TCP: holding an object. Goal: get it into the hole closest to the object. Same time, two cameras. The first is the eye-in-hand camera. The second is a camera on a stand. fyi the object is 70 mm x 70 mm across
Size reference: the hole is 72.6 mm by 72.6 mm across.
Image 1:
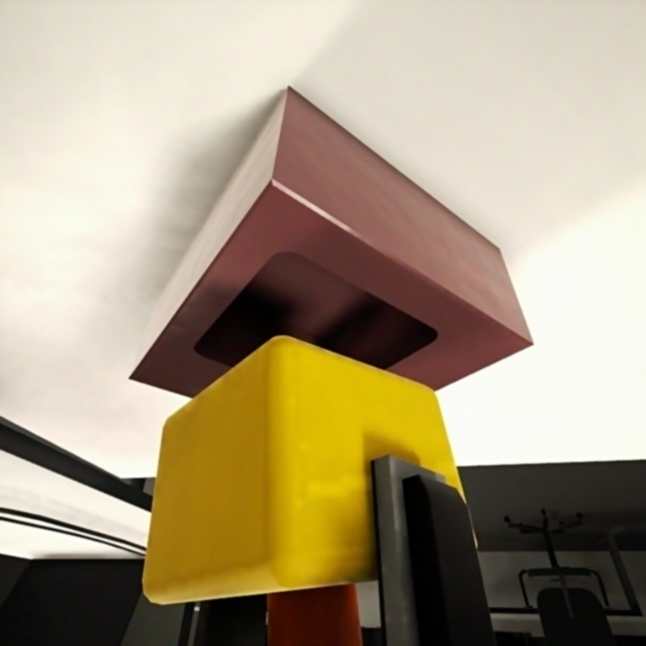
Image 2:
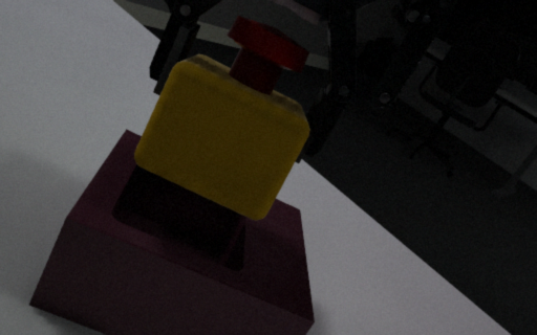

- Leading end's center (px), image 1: x=299, y=399
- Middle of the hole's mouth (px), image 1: x=311, y=343
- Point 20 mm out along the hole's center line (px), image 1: x=309, y=388
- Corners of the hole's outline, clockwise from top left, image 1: x=281, y=244, x=445, y=334, x=329, y=402, x=188, y=351
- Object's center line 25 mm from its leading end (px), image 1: x=304, y=473
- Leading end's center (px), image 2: x=204, y=176
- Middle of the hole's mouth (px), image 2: x=186, y=211
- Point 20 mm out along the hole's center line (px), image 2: x=201, y=182
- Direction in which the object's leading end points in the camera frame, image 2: [-0.45, 0.86, 0.23]
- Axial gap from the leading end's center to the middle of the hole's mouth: 26.0 mm
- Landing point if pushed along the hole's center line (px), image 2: x=184, y=214
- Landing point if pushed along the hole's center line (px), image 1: x=303, y=338

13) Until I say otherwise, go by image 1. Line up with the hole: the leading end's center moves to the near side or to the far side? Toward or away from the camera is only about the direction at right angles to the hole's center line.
Far side

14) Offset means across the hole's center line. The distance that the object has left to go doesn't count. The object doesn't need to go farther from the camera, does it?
Yes, it does.

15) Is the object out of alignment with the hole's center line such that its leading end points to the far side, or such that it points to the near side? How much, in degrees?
4° to the near side

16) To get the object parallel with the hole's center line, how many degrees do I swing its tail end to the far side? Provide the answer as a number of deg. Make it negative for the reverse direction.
-4

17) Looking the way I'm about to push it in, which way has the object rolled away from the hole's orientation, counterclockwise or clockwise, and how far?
Clockwise, 5°.

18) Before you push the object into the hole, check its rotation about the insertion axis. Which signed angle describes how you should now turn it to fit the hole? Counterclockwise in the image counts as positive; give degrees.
+5°

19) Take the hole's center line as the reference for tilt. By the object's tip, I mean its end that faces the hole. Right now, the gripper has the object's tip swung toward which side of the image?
Left

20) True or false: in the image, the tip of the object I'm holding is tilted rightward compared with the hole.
False
